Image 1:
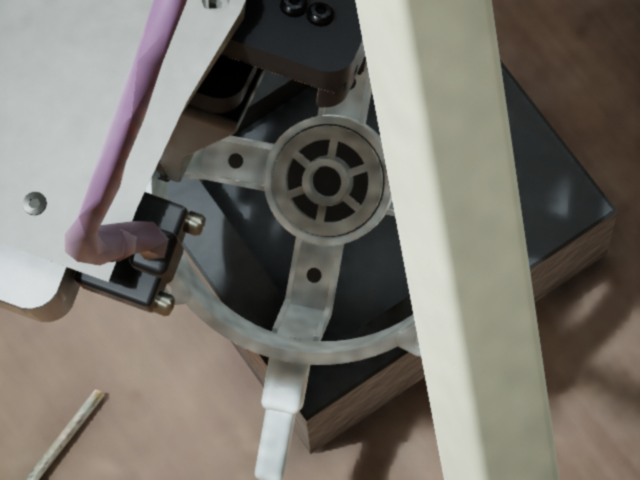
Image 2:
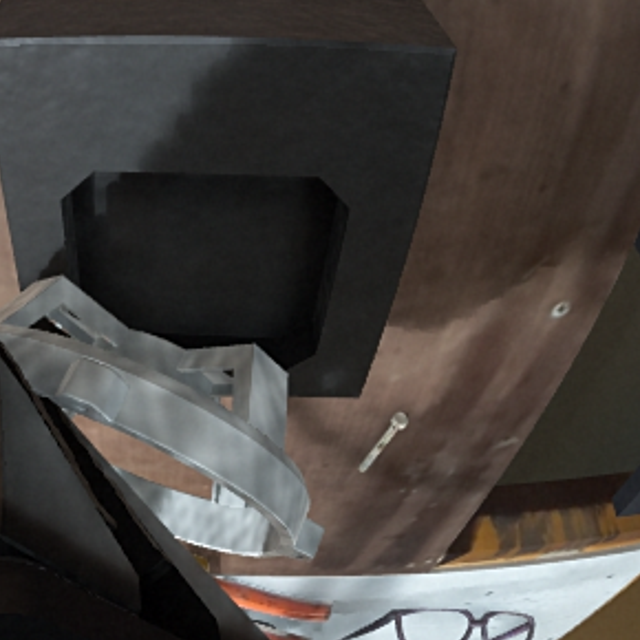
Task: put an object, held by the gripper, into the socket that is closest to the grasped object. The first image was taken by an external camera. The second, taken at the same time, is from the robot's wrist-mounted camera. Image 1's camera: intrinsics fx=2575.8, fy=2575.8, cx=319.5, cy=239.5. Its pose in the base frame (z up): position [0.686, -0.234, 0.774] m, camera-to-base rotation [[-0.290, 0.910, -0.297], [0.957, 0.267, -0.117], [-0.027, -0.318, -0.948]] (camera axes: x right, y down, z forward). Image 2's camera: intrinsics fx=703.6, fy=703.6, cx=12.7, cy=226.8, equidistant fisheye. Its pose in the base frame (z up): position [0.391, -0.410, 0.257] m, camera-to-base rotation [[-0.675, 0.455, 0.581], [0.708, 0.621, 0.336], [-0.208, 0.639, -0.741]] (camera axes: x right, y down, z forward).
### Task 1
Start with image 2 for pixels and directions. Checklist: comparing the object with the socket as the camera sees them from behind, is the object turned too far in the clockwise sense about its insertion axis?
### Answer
Yes
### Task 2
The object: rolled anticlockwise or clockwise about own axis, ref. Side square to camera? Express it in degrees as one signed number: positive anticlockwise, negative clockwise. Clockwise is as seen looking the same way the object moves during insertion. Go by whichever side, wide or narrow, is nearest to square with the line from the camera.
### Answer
11
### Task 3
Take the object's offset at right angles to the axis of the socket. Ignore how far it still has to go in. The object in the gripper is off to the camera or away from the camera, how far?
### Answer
Away from the camera, 3.4 mm.
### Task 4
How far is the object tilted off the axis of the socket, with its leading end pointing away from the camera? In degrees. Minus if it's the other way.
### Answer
-16
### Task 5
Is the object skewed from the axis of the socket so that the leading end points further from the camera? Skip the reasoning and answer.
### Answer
no
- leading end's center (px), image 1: [332, 178]
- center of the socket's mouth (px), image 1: [356, 181]
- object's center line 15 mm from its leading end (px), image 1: [323, 182]
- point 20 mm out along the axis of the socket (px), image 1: [355, 155]
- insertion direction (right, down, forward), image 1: [0.03, 0.32, 0.95]
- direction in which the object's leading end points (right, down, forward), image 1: [0.15, -0.10, 0.98]
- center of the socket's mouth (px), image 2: [201, 284]
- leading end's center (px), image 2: [158, 366]
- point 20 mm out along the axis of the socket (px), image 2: [199, 344]
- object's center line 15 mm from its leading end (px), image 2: [131, 422]
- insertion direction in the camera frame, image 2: [0.21, -0.64, 0.74]
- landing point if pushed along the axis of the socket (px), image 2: [164, 292]
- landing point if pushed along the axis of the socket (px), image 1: [334, 210]
